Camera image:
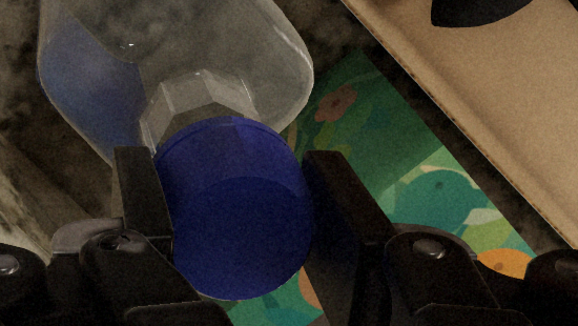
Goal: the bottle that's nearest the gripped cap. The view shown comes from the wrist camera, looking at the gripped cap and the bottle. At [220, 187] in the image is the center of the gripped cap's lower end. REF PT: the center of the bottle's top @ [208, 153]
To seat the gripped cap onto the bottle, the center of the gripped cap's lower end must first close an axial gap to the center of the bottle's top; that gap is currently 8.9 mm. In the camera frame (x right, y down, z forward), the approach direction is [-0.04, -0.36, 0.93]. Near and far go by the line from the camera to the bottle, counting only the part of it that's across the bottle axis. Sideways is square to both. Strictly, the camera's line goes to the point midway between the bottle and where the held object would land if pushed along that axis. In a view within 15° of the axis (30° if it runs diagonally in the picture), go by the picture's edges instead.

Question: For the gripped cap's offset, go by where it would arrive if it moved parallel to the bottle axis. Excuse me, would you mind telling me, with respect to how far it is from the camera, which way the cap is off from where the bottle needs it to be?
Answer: Too far from the camera
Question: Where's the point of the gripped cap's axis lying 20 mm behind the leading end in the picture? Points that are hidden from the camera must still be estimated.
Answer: [240, 235]
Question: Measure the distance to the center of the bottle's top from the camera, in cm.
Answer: 18.3 cm
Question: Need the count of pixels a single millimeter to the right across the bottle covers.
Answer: 4.8
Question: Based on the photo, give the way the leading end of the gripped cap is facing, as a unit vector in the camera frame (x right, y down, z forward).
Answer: [-0.03, -0.35, 0.94]
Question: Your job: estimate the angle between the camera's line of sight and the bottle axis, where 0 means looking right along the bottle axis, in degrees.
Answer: 26 degrees
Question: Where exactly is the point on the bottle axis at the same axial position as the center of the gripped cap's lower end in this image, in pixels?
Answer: [216, 171]
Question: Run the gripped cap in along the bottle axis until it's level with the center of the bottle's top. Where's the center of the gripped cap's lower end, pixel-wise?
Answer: [212, 168]
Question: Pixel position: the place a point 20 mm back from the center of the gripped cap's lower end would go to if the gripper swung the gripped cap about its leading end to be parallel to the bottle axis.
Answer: [240, 236]
